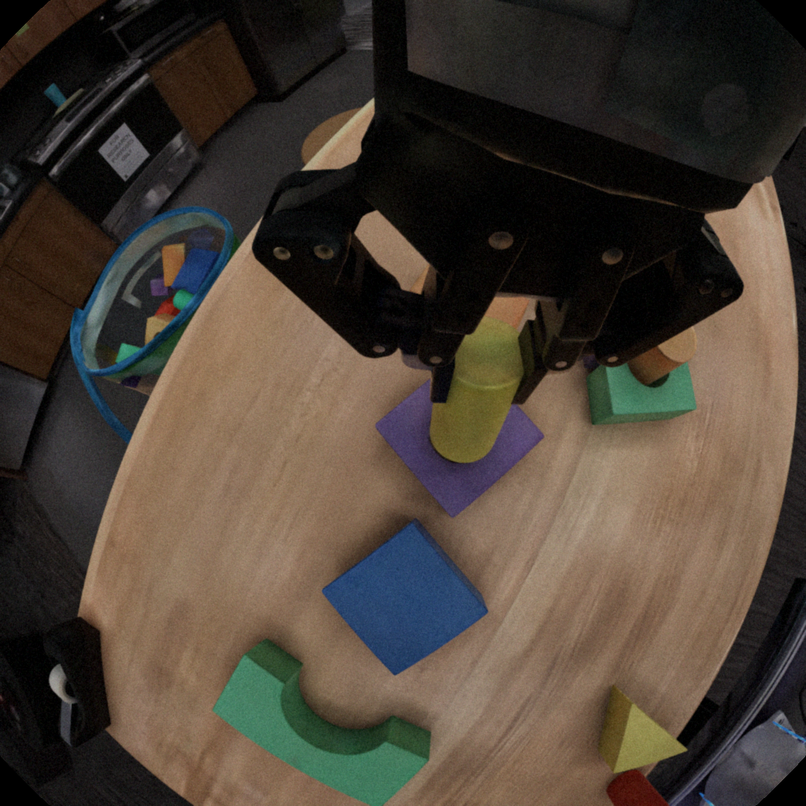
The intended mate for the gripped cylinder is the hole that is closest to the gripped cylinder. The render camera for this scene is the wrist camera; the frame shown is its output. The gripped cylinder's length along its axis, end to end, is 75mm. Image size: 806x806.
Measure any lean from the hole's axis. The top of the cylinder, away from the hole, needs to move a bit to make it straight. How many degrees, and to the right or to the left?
5° to the left
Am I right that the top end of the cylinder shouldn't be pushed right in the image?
Yes
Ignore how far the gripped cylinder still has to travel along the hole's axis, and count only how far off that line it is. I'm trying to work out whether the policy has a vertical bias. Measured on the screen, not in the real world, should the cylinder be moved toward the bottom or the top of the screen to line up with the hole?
Top
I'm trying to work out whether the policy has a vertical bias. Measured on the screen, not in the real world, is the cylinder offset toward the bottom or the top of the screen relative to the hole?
Bottom
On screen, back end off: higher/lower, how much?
Higher, 18°
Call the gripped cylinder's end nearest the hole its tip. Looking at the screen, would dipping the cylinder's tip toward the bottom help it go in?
No
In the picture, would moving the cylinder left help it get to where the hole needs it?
Yes
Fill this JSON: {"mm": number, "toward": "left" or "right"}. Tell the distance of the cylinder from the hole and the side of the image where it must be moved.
{"mm": 1.0, "toward": "left"}
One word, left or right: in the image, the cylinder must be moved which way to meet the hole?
left
